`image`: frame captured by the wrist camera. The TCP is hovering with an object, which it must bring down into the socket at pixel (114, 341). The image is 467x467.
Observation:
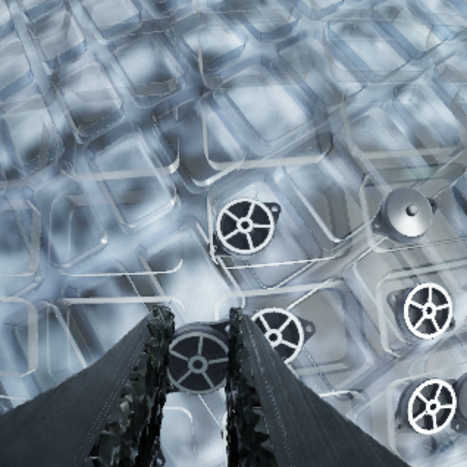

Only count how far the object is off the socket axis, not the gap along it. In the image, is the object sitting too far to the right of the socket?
Yes
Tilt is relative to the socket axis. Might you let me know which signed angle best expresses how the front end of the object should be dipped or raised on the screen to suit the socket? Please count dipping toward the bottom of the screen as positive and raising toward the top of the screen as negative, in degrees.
+18°
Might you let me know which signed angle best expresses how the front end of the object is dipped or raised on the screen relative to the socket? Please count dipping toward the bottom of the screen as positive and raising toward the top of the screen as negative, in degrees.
-18°
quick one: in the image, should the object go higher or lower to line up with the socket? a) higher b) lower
a
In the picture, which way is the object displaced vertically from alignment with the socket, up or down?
Down
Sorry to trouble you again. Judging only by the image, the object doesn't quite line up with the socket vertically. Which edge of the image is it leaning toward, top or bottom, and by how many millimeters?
Bottom, 2.5 mm
